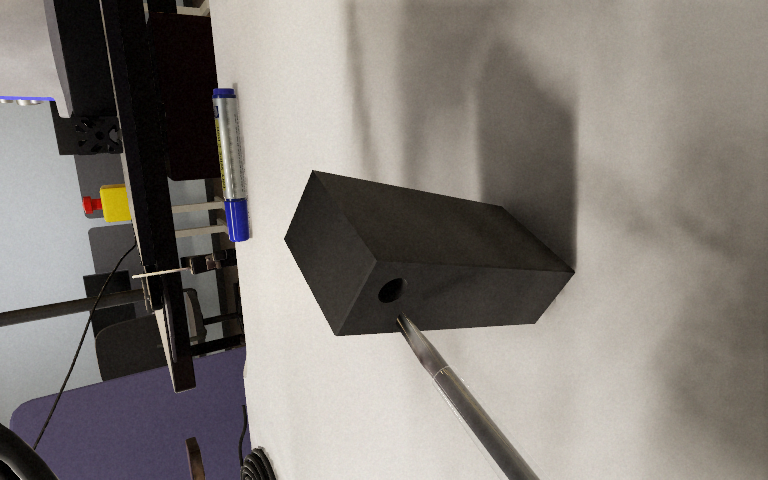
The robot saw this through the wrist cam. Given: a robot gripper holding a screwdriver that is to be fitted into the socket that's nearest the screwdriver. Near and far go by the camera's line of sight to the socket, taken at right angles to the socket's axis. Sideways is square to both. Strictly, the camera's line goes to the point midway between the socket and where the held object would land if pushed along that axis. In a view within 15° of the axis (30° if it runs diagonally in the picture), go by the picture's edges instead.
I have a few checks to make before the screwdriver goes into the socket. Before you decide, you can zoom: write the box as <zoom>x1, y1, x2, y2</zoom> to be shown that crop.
<zoom>300, 220, 560, 480</zoom>
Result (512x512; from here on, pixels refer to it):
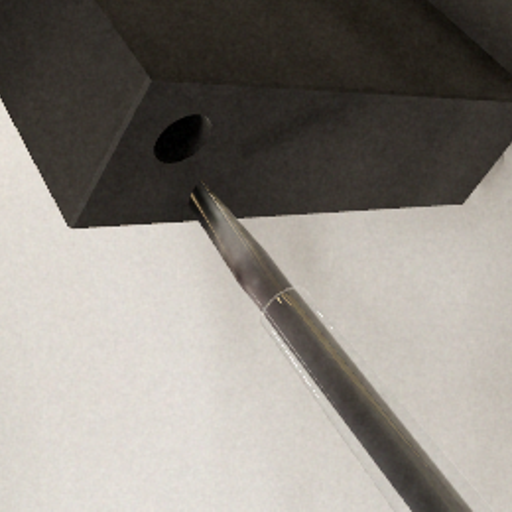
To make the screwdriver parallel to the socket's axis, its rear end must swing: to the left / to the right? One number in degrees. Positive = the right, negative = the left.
-3
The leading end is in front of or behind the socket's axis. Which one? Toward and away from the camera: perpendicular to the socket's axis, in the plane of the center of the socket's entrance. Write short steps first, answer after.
Leading end at (194, 192), socket at (183, 139)
Gap along the axis ≈ 2.3 mm
Pushed straight in, it lands at (183, 175)
Its miss has a component of 29.7 px away from the viewer
Scale that way ≈ 6.09 px/mm
Offset = 29.7 / 6.09 = 4.9 mm
So: Behind
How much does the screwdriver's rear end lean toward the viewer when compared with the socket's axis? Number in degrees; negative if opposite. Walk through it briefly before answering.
Leading end at (194, 192)
20 mm back along its center line: (327, 364)
If it were straight, that would be at (316, 373)
The difference has a component of 0.5 px toward the viewer
At about 4.51 px/mm, that's 0.5 / 4.51 = 0.1 mm
Its rear end leans asin(0.1 / 20) = 0° that way
So: 0
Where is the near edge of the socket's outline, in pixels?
(172, 123)
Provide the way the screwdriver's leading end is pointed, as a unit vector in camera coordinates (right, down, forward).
[-0.50, -0.57, 0.65]
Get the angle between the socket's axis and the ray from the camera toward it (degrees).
55 deg
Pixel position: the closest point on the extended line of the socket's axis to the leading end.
(195, 156)
